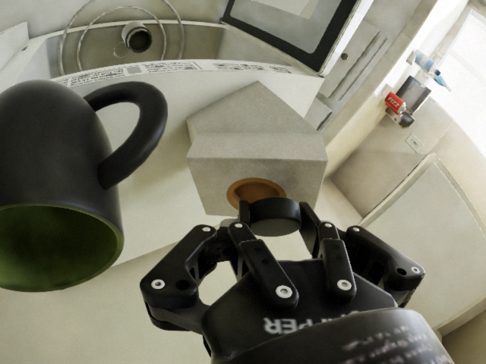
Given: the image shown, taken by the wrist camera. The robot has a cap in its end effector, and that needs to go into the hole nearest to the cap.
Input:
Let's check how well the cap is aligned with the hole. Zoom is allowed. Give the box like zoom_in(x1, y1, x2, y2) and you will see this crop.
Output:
zoom_in(220, 110, 370, 260)
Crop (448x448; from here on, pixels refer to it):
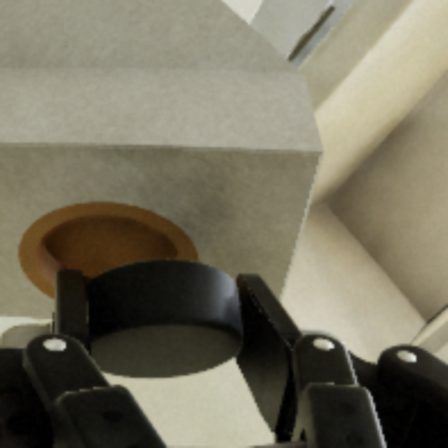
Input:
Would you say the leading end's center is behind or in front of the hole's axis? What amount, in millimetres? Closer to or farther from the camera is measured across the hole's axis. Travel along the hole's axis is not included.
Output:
in front, 10.5 mm
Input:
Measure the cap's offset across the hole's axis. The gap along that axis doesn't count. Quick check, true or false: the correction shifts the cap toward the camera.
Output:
False
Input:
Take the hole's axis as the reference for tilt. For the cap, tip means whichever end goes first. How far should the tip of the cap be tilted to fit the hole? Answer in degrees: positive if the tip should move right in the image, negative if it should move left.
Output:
+5°
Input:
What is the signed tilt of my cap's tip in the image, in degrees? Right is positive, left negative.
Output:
-5°
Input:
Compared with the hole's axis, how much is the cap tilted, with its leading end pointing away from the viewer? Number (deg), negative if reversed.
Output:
-10
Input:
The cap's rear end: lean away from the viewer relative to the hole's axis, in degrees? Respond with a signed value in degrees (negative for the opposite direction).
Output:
10
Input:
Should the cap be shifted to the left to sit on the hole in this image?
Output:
Yes
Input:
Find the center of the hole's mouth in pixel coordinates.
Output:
(108, 264)
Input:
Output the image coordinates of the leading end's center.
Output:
(157, 295)
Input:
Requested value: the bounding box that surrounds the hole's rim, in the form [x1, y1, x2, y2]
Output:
[35, 214, 181, 305]
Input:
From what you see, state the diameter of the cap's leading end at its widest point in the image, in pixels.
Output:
159 px
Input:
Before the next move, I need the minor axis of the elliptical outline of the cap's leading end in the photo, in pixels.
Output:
69 px
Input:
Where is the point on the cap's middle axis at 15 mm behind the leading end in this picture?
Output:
(160, 347)
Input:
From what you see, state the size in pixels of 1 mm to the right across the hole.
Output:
3.3
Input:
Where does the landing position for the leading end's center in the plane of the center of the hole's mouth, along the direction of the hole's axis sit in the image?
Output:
(159, 245)
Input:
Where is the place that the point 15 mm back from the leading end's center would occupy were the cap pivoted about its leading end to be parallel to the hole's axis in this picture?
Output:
(155, 342)
